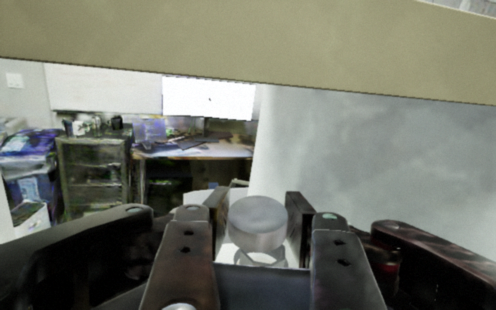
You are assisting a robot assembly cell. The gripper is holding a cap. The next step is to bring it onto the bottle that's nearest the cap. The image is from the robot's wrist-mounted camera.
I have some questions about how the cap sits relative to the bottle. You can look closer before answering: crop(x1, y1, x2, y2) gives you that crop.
crop(200, 190, 300, 290)
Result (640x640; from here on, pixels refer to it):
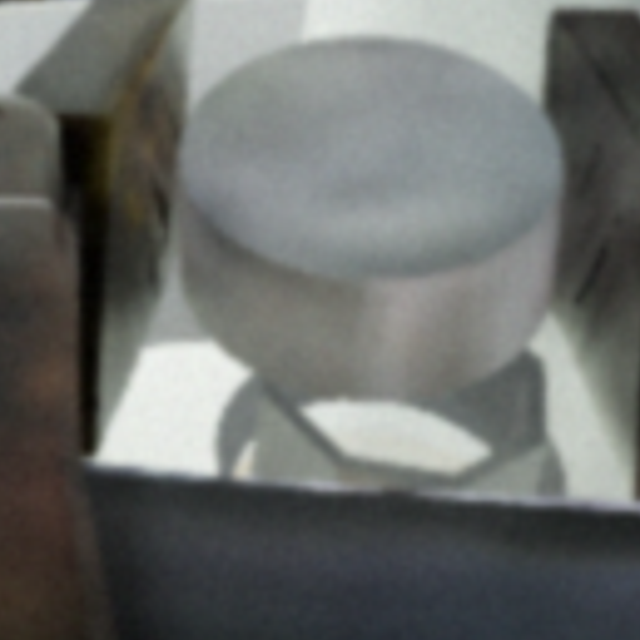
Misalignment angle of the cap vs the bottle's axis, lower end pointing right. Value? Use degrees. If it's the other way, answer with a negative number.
6
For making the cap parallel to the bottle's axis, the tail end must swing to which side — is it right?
Yes
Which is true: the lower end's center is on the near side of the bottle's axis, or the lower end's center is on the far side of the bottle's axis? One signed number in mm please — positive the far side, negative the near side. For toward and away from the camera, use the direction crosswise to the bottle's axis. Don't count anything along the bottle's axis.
1.9
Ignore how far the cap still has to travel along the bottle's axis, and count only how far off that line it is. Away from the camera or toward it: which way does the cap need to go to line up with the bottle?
toward
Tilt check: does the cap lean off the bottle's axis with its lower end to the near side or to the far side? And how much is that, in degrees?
Far side, 6°
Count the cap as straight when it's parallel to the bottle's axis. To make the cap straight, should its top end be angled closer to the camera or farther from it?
It should be angled farther from the camera.
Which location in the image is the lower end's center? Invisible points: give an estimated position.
(366, 263)
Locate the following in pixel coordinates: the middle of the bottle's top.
(406, 376)
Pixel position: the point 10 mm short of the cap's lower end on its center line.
(370, 155)
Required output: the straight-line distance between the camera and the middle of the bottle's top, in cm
13.8 cm
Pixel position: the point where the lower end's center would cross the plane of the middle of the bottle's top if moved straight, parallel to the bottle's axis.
(352, 348)
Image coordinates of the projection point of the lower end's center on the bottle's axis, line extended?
(422, 291)
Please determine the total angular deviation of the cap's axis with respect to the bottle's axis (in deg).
8°
